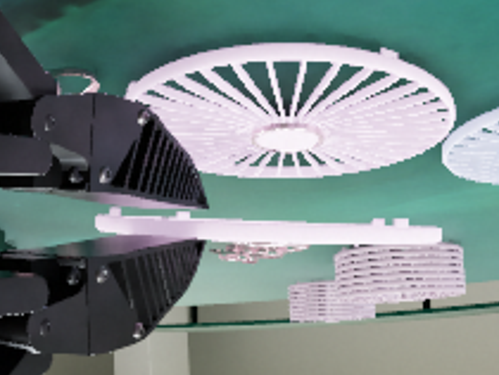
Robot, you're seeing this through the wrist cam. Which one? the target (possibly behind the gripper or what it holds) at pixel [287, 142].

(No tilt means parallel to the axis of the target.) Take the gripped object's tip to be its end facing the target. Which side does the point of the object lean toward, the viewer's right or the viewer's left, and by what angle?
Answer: The viewer's right, 3°

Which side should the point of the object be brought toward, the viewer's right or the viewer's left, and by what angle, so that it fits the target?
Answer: The viewer's left, 3°

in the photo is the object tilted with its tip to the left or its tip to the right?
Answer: right

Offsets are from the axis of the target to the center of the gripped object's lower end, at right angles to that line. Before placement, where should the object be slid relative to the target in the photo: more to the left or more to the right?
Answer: It should be slid more to the right.

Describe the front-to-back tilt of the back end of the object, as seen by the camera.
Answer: Leaning away from the camera

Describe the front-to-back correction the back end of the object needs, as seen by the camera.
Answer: Leaning toward the camera

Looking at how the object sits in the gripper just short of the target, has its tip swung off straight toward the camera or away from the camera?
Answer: Its tip has swung 12° toward the camera.
